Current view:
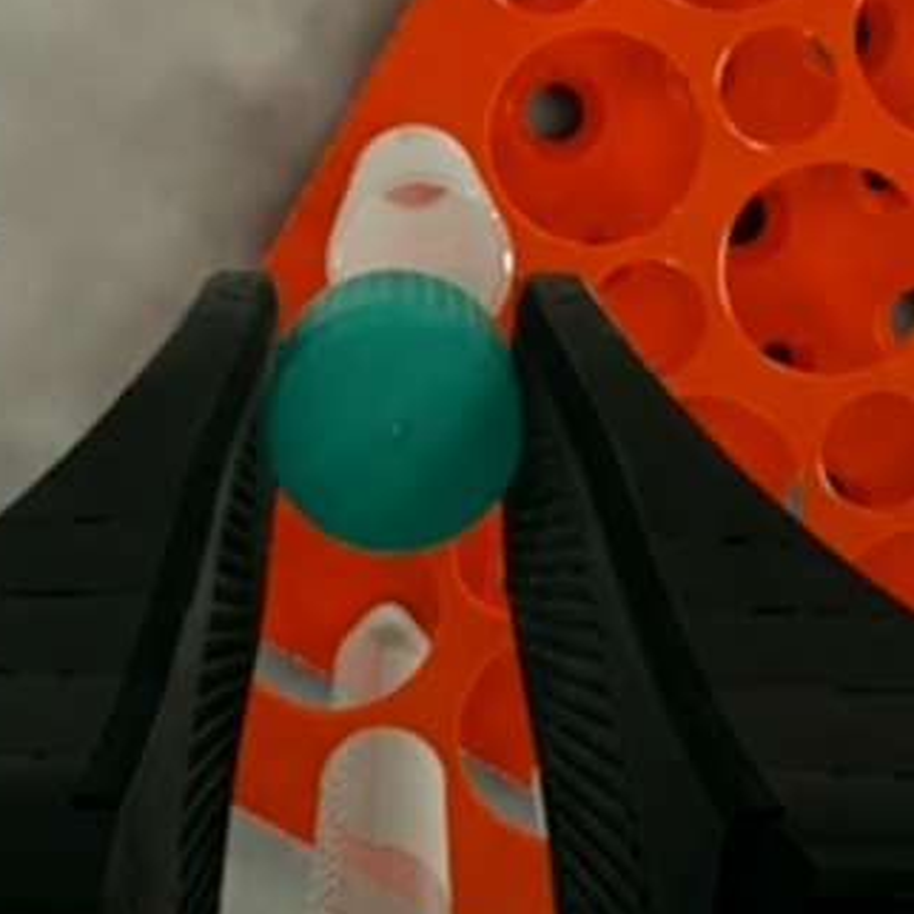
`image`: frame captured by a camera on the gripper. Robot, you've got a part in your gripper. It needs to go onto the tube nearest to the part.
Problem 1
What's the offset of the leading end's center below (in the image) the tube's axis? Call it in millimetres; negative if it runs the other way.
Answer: 10.5
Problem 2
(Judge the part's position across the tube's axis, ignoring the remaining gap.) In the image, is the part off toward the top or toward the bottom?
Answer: Bottom
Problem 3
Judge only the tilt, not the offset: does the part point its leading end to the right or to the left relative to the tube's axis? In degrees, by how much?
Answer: 0.0°
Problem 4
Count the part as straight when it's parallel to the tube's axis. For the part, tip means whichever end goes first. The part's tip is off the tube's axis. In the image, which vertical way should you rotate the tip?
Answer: Down
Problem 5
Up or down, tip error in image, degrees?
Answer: Up 3.9°
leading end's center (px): [394, 387]
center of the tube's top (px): [420, 263]
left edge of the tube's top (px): [326, 264]
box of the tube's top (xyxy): [327, 171, 512, 356]
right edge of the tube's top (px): [513, 263]
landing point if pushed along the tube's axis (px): [395, 380]
